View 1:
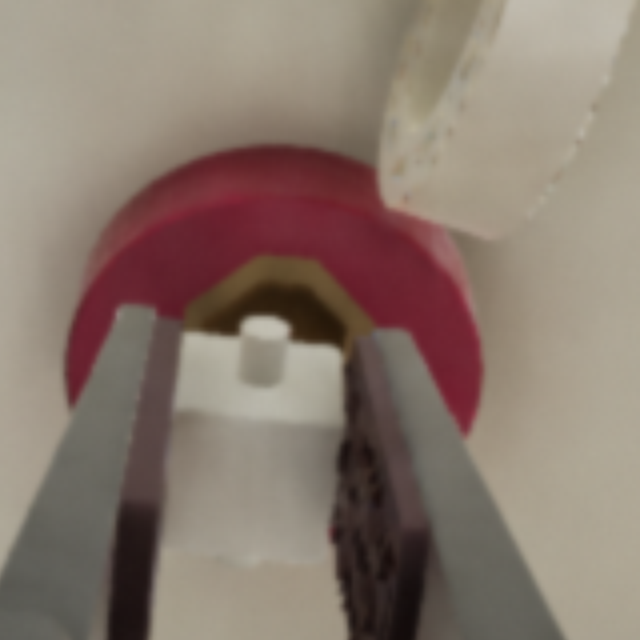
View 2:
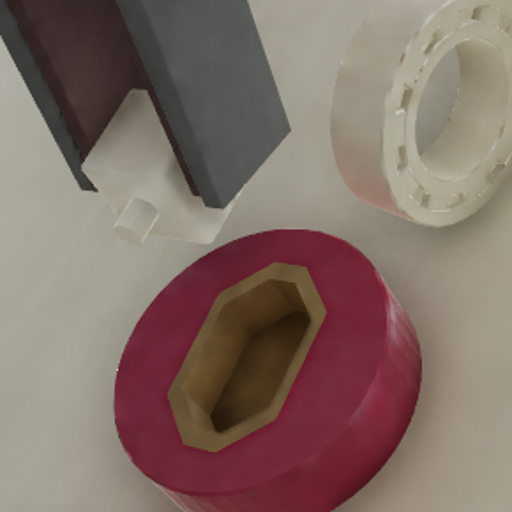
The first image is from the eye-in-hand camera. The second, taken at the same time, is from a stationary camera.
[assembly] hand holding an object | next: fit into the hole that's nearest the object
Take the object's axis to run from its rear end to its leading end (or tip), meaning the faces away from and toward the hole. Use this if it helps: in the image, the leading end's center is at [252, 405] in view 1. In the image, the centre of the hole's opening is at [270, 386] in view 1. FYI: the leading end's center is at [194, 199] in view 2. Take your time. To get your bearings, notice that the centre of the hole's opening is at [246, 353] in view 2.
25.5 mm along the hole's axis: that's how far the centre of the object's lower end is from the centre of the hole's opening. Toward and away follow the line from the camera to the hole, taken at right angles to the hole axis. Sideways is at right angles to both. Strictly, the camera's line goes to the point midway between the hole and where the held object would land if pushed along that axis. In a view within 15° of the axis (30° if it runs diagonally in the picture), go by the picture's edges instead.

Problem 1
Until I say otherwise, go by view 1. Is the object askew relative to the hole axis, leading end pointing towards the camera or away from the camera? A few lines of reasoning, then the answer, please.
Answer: If it were straight, the object would be seen about 33° from end-on
It's seen about 30° from end-on
Its rear end leans 33 - 30 = 3° towards the camera, so its leading end points away from the camera
Answer: away

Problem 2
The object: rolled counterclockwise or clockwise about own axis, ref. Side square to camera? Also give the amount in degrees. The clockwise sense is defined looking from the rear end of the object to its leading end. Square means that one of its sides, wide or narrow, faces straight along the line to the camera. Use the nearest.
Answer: clockwise, 4 degrees

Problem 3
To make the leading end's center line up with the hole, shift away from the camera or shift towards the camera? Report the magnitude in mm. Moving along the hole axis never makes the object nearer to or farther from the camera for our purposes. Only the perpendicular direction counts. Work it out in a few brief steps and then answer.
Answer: View 1: leading end at [252, 405], hole at [270, 386]
View 2: leading end at [194, 199], hole at [246, 353]
Let g be the gap along the axis, d the offset away from view 1's camera, and s the offset to the right in view 1
s ≈ -2.1 mm
In view 1 it looks 2.1 mm out along the axis: 0.53 g + 0.85 d + 0.01 s = 2.1
In view 2 it looks 24.2 mm out along the axis: 0.68 g - 0.41 d - 0.61 s = 24.2
Solving: g = 25.6 mm, d = -13.5 mm
Answer: away, 13.5 mm
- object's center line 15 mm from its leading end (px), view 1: [249, 480]
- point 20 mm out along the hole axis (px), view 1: [269, 478]
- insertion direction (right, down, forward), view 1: [0.08, -0.58, 0.81]
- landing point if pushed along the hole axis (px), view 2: [264, 285]
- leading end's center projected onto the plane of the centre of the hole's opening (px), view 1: [256, 290]

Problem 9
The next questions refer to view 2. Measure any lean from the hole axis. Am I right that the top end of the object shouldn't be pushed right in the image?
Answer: Yes

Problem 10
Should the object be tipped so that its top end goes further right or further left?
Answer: left
